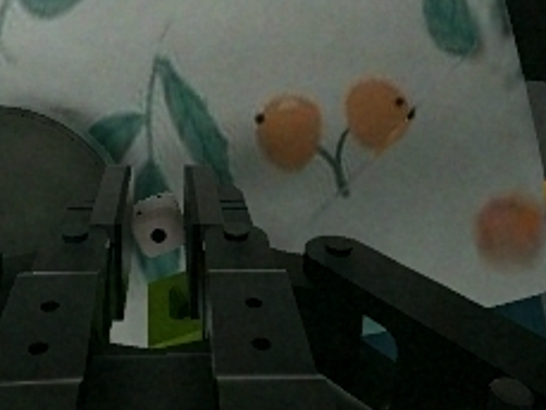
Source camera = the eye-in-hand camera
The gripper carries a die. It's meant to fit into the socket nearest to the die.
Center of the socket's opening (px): (193, 296)
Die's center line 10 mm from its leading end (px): (152, 211)
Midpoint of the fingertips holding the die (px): (158, 211)
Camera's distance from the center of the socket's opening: 17.1 cm
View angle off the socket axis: 52°
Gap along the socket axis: 16.8 mm
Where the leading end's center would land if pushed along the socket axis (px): (190, 291)
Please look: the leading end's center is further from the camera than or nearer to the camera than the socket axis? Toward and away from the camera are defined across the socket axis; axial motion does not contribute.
Further
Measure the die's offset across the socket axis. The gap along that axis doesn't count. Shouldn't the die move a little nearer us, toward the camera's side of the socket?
Yes
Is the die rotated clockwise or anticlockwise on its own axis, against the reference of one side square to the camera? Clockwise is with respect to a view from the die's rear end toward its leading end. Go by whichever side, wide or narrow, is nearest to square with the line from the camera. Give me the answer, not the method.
Clockwise
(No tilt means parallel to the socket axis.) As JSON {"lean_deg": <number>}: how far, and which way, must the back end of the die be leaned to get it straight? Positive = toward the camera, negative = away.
{"lean_deg": 6}
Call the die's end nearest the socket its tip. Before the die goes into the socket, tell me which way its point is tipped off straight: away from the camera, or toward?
Toward
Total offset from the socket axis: 2.5 mm
